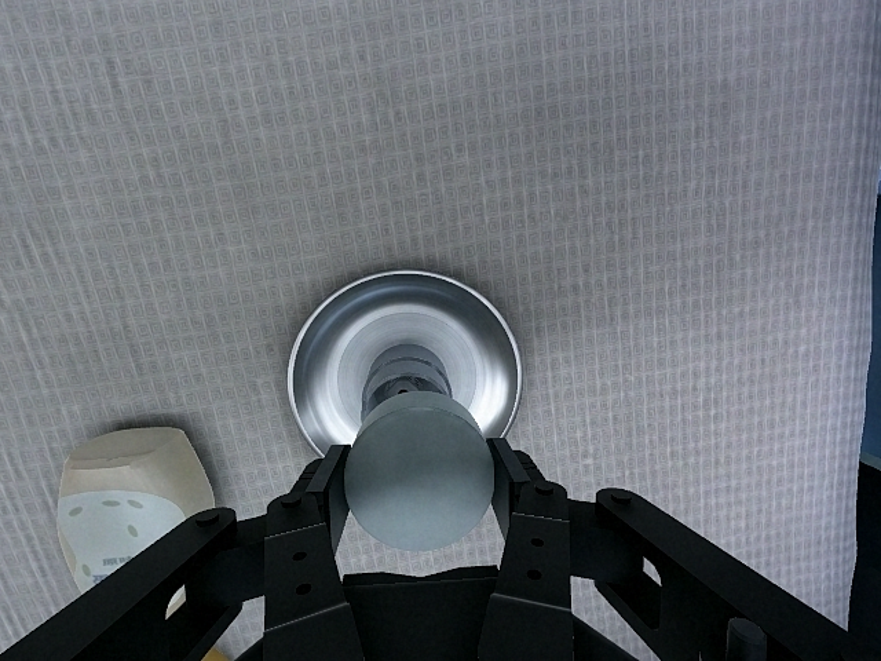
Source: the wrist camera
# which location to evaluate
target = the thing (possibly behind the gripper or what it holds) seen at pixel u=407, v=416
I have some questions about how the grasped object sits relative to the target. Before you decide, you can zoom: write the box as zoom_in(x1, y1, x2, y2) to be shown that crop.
zoom_in(300, 310, 540, 550)
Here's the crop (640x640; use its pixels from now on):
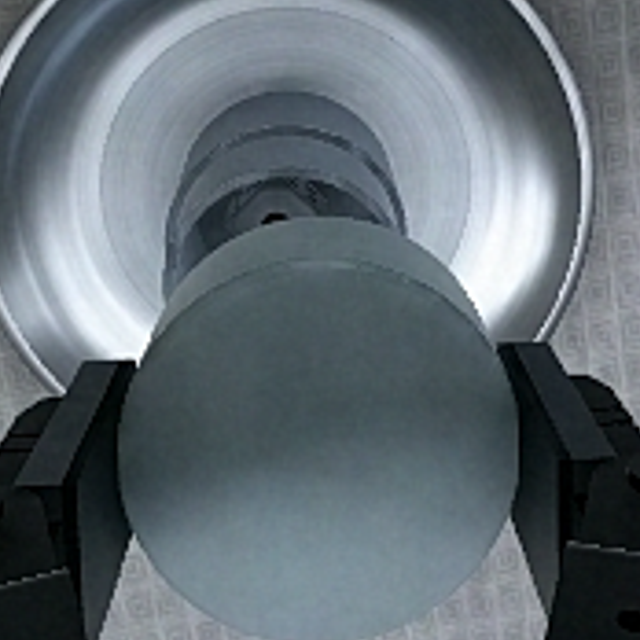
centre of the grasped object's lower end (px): (320,386)
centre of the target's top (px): (286,284)
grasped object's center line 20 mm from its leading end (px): (321,450)
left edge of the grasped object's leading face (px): (143,393)
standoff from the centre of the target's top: 38.5 mm
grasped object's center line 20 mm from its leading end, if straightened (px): (324,465)
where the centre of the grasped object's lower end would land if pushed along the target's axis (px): (314,280)
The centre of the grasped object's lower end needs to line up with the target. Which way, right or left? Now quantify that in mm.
left, 5.0 mm
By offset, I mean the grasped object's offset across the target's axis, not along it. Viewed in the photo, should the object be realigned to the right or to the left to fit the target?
Left
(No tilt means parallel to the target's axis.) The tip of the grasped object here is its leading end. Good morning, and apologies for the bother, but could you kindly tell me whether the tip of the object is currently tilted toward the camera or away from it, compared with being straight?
Away
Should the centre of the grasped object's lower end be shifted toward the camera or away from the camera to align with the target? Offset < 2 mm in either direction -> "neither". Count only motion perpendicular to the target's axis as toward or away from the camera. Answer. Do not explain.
neither
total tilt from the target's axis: 6 degrees
